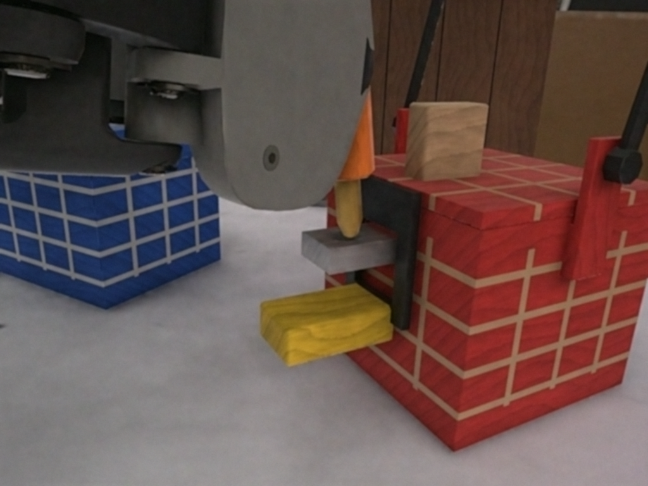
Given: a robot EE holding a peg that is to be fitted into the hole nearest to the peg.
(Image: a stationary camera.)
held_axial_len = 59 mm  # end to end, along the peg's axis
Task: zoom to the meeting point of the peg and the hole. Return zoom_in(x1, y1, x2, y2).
zoom_in(270, 160, 440, 330)
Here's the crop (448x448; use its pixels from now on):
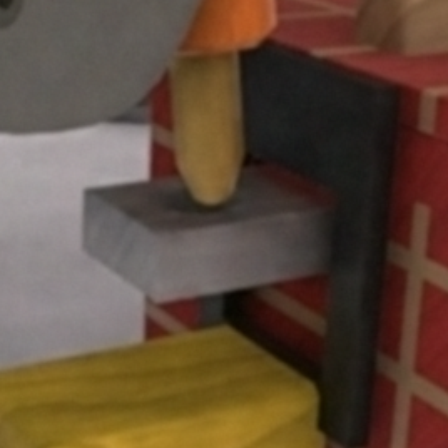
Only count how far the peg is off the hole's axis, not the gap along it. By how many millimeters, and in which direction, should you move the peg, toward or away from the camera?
8.3 mm away from the camera
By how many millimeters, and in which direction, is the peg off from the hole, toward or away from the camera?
8.3 mm toward the camera
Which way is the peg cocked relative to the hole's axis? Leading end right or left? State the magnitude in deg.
7 degrees right
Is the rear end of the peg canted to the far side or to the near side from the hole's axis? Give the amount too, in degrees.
2 degrees to the far side
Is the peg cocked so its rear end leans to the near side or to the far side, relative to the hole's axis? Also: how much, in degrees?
2 degrees to the far side
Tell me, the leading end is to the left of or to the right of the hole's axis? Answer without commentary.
right
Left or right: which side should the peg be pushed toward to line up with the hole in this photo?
left
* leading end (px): (213, 199)
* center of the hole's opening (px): (196, 199)
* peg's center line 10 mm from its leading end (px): (205, 96)
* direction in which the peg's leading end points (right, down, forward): [0.08, 0.95, 0.29]
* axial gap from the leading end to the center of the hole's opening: 2.7 mm
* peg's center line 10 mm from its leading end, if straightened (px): (217, 96)
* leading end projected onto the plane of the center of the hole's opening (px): (211, 226)
